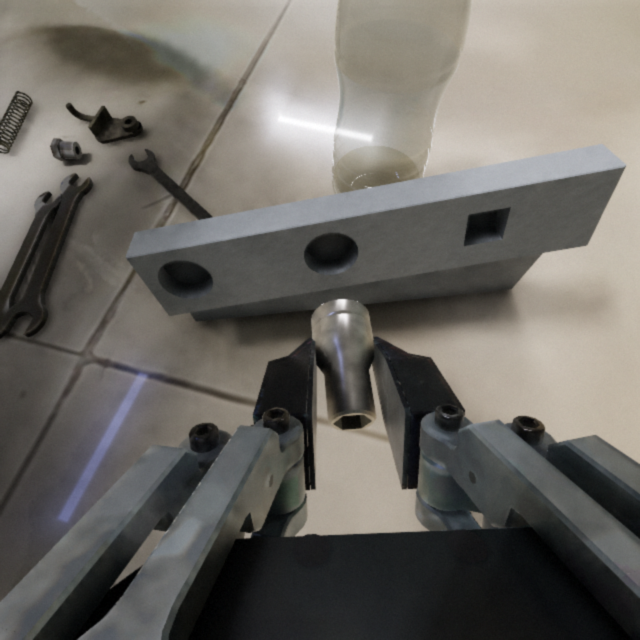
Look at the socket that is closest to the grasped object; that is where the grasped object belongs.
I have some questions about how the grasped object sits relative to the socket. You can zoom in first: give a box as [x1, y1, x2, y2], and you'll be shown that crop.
[180, 140, 540, 500]
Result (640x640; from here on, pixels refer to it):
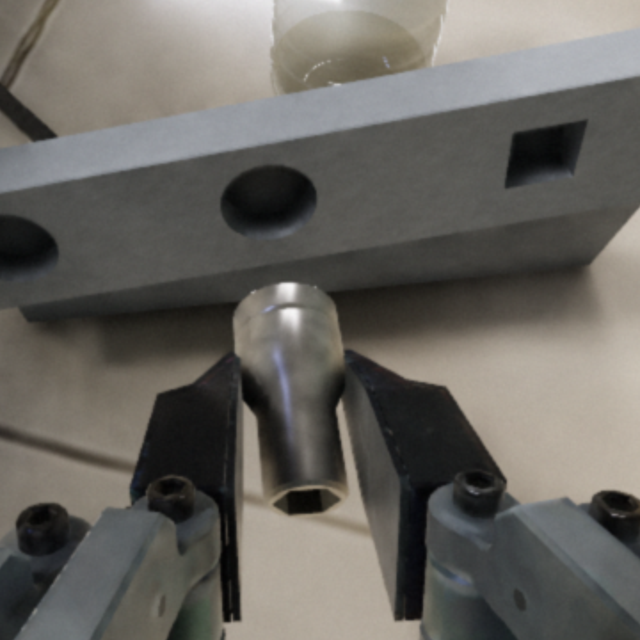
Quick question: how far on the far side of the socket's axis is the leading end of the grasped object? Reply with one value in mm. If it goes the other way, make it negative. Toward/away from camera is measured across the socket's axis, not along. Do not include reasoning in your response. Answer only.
-3.5
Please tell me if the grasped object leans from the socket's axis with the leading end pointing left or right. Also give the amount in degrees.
right, 0.9°
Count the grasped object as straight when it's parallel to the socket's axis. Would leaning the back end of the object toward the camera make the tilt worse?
No
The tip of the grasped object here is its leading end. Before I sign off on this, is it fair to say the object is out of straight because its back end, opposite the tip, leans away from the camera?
Yes
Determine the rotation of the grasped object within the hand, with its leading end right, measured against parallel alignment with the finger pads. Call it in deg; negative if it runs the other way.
-2.7
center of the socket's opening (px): [268, 204]
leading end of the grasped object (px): [283, 309]
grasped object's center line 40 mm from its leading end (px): [305, 491]
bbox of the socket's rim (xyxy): [220, 164, 317, 239]
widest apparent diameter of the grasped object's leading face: 97 px
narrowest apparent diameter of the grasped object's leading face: 60 px
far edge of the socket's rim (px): [273, 239]
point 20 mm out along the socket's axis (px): [276, 262]
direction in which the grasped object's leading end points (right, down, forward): [-0.06, -0.79, 0.61]
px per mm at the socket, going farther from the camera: 3.1
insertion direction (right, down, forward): [-0.07, -0.77, 0.63]
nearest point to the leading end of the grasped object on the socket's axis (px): [285, 319]
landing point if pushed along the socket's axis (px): [267, 193]
